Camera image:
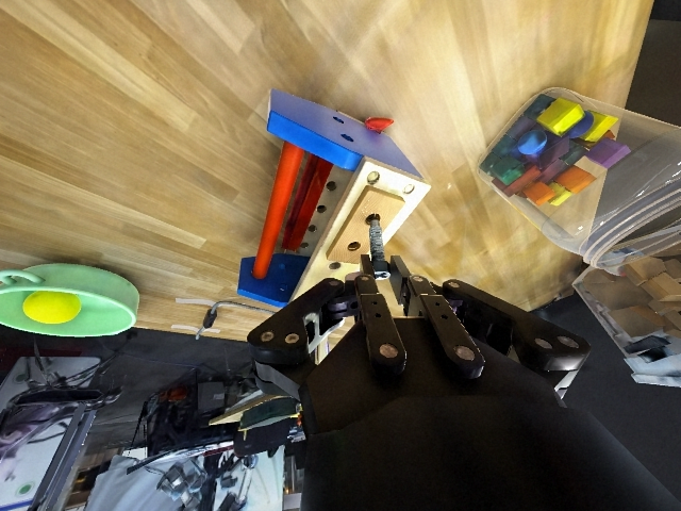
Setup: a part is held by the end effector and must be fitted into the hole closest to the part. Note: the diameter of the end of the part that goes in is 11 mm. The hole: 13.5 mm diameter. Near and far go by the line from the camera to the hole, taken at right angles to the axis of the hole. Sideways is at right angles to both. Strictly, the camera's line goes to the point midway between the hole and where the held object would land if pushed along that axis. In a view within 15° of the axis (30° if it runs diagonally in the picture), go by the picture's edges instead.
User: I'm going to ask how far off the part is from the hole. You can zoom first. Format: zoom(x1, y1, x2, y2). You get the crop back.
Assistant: zoom(340, 190, 450, 300)
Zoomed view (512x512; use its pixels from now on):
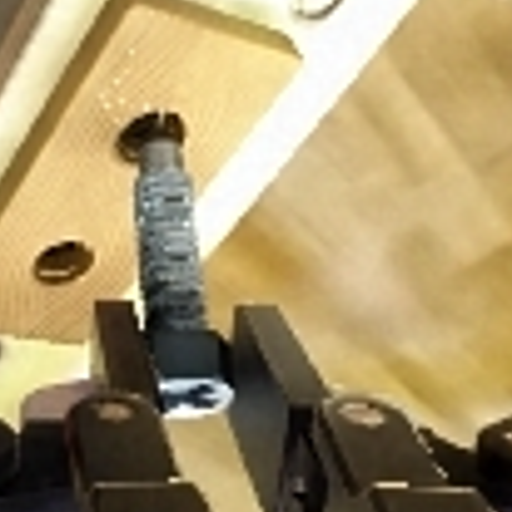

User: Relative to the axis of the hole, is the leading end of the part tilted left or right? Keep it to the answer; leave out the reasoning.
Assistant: Right

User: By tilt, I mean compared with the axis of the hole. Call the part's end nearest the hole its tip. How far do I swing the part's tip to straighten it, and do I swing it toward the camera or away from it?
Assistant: 9°, away from the camera

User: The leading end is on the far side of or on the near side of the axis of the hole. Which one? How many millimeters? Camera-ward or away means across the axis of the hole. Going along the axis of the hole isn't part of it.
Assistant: 0 mm

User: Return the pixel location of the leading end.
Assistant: [159, 149]

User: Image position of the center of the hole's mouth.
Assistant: [151, 139]

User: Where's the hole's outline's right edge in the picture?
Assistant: [184, 123]

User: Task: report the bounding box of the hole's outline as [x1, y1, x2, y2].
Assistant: [117, 111, 185, 165]

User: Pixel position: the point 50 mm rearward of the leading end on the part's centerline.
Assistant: [181, 394]

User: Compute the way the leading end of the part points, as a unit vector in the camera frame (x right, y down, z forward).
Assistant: [-0.01, -0.91, 0.42]

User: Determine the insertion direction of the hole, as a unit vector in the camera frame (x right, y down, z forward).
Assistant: [-0.19, -0.75, 0.63]

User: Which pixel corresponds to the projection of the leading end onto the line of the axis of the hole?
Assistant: [156, 149]

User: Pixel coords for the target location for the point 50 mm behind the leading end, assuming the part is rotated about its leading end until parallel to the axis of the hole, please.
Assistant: [251, 353]
